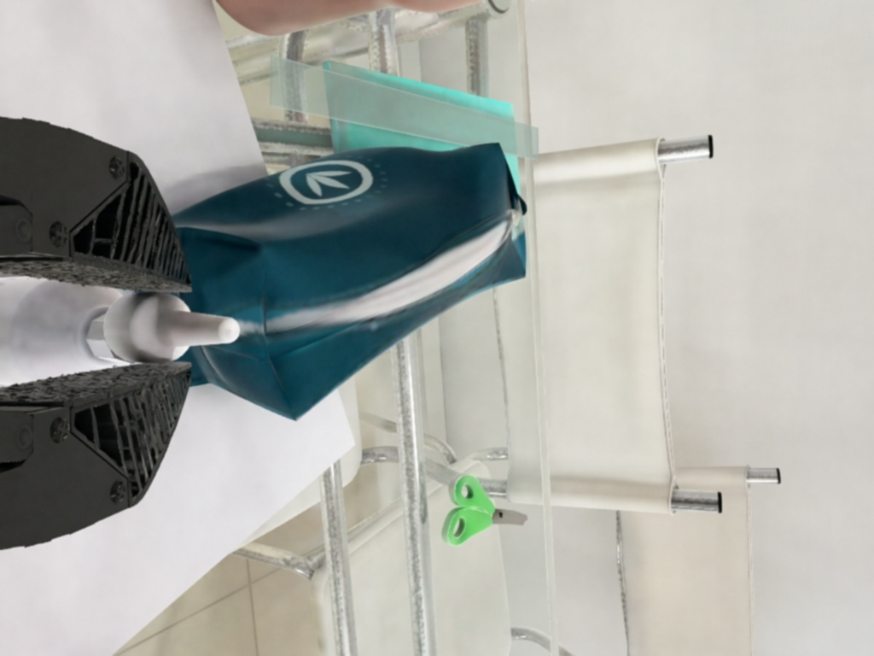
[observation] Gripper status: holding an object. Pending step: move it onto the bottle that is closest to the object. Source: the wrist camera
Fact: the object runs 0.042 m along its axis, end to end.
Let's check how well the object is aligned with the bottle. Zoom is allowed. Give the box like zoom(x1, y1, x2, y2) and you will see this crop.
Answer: zoom(10, 190, 260, 440)
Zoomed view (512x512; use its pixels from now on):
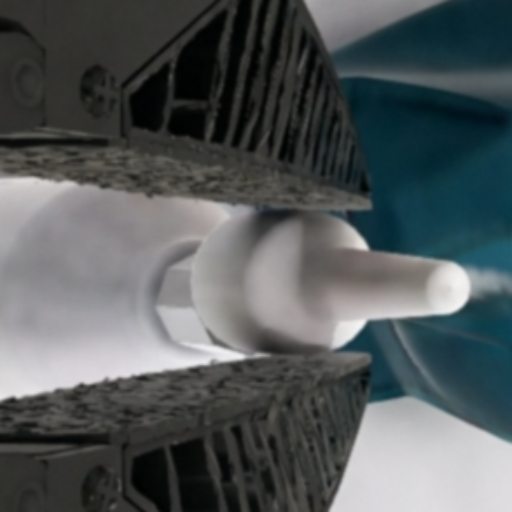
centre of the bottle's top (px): (247, 303)
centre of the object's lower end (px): (257, 281)
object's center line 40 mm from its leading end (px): (440, 287)
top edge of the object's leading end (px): (262, 209)
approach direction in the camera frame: [-0.80, -0.02, 0.61]
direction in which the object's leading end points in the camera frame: [-0.80, -0.02, 0.60]
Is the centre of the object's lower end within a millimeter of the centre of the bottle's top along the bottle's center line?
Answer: no
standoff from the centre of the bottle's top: 7.6 mm
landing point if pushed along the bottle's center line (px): (228, 280)
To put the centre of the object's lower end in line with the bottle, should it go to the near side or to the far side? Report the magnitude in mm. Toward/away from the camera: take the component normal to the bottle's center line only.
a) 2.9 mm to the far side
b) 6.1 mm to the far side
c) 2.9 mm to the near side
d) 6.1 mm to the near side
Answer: a
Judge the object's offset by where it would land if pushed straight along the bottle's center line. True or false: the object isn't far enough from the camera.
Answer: True
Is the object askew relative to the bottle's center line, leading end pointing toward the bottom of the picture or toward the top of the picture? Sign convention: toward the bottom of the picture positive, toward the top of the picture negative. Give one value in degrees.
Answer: 0
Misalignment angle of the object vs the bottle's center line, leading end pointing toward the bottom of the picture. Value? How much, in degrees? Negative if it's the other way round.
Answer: 0
